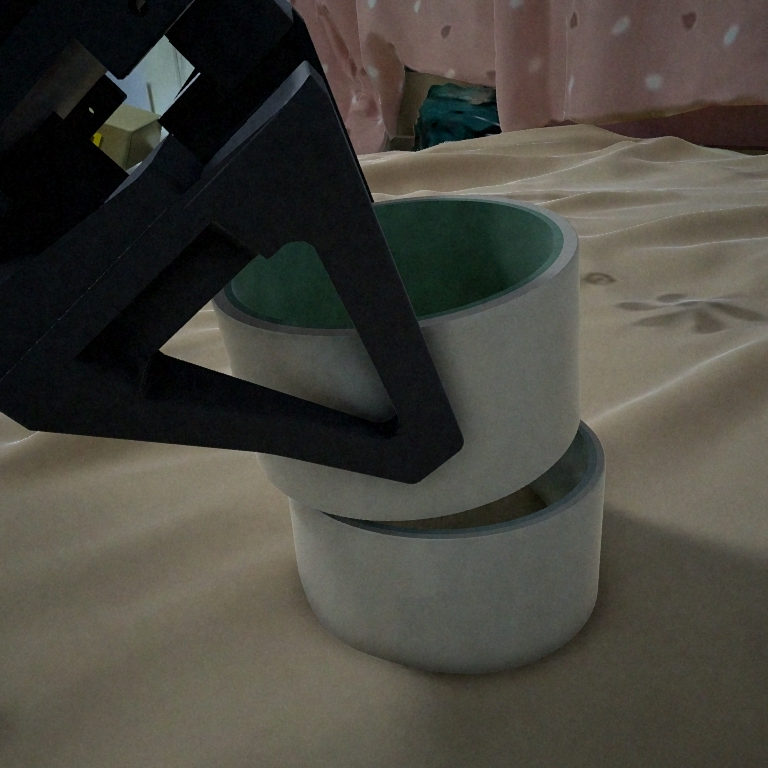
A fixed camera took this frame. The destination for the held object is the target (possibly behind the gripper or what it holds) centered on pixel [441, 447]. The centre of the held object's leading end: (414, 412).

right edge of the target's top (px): (602, 441)
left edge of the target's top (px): (285, 452)
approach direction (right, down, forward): [0.06, 0.92, 0.39]
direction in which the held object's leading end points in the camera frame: [0.14, 0.85, 0.50]
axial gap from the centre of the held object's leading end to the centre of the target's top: 8.6 mm
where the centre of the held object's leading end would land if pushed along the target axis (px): (415, 441)
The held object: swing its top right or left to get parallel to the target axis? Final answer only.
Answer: right
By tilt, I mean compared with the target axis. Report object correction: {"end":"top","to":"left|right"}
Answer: {"end":"top","to":"right"}
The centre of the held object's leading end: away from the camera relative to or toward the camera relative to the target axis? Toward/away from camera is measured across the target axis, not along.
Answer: away
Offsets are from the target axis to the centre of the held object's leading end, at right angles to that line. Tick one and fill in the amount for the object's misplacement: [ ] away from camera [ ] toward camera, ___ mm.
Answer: Away from camera, 4.0 mm
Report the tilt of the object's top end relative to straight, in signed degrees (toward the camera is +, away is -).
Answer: +7°
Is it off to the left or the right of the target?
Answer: left
